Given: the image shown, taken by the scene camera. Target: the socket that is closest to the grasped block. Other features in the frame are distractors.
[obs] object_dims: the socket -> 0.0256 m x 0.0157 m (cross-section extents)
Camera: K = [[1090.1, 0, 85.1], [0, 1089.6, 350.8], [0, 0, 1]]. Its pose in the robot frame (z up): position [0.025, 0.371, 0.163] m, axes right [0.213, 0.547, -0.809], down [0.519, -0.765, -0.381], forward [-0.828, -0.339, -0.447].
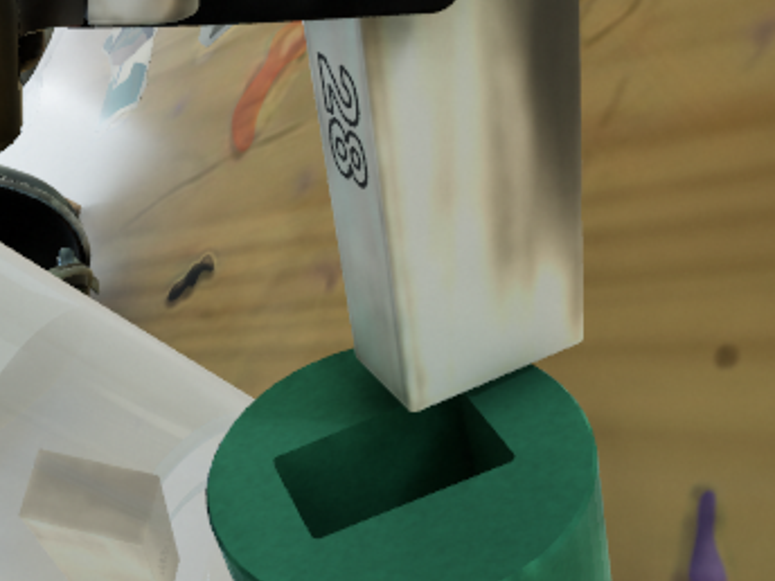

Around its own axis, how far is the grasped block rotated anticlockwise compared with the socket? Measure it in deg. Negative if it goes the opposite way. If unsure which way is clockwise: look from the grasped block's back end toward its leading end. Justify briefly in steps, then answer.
Across its leading end, its midline runs from [381, 386] to [549, 316]
Matched to the socket, that would run from [376, 380] to [555, 321]
So it's rolled about 7° anticlockwise
Answer: +7
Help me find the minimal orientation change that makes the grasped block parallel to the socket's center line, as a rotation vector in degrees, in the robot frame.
[5, 0, 0]
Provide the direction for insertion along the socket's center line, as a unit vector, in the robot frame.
[0.00, -0.58, -0.81]
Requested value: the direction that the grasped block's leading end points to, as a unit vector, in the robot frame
[0.01, -0.65, -0.76]
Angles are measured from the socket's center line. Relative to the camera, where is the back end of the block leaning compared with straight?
Away from the camera
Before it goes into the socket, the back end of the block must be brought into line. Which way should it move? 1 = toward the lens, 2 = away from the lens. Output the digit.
1
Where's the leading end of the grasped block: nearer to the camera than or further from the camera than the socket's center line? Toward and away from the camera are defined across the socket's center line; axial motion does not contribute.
Further
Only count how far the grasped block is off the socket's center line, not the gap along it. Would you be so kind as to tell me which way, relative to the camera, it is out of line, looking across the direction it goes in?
Away from the camera
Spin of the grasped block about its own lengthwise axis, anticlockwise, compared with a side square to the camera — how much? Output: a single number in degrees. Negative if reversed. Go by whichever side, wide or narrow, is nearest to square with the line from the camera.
+30
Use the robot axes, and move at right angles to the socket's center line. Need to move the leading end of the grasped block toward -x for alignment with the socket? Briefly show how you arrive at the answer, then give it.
Move to the right ≈ -12.1 mm, along [0.33, 0.77, -0.55]
Move further from the camera ≈ -15.6 mm, along [-0.95, 0.26, -0.19]
x: -12.1 × 0.33 + -15.6 × -0.95 = 10.8 mm
Answer: No
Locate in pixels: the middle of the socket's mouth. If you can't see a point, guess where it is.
[388, 458]
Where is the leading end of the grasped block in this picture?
[466, 351]
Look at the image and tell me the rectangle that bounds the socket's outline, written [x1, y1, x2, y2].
[270, 383, 518, 541]
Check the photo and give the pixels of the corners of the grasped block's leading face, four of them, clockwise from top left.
[353, 358], [515, 291], [586, 343], [412, 417]
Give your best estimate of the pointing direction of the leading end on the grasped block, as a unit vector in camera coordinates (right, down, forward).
[0.26, 0.79, 0.55]
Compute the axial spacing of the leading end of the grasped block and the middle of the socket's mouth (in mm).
1.3 mm
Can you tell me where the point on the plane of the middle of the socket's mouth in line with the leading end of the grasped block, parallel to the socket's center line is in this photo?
[467, 358]
